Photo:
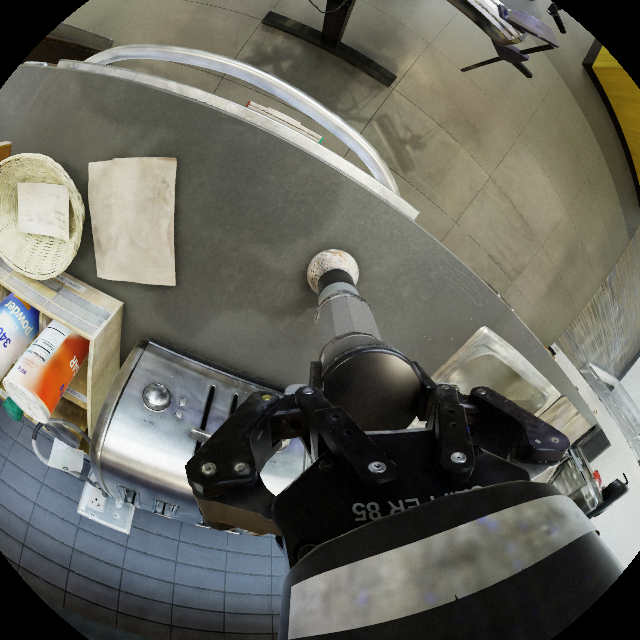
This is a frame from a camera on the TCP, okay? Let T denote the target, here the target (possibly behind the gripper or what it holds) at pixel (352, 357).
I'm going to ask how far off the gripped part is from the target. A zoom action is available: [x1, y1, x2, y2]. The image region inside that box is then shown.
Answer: [270, 300, 450, 480]
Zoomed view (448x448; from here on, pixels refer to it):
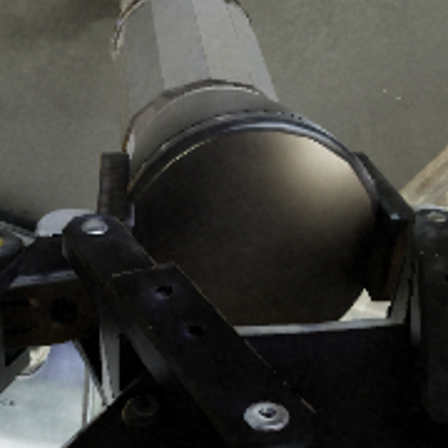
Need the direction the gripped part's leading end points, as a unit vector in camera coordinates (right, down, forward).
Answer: [0.00, -0.17, 0.99]
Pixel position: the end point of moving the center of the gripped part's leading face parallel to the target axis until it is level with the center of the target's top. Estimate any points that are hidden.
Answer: (212, 142)
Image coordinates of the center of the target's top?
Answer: (205, 144)
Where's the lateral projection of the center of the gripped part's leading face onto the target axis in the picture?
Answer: (211, 174)
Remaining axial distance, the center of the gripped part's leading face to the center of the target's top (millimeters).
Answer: 12.2 mm
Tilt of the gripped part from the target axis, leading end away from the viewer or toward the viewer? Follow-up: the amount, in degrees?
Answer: 26 degrees away
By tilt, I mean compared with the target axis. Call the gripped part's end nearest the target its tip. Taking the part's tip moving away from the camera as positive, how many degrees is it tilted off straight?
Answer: 26°
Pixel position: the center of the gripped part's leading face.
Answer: (218, 171)
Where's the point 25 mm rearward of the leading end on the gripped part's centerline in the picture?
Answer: (232, 206)
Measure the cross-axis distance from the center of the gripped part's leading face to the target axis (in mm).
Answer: 2.0
